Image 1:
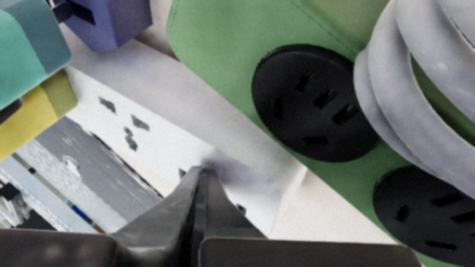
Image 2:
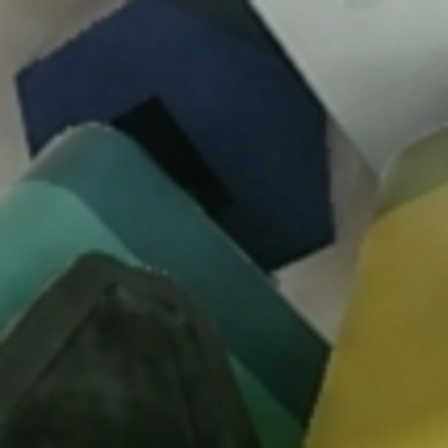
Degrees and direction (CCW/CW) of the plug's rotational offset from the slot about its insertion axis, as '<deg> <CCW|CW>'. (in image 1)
12 CCW
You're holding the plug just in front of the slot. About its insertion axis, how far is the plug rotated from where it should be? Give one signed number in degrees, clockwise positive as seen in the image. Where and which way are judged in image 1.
-12°
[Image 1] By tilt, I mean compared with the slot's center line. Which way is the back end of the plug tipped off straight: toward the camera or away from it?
The back end is tipped toward the camera.
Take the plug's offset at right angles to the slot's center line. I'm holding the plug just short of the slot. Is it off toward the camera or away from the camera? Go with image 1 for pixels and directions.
It's off away from the camera.
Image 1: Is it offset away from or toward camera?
Away
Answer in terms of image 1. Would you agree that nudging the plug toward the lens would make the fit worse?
No
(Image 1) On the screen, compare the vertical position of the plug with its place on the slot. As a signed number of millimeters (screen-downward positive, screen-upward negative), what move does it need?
+5.5 mm
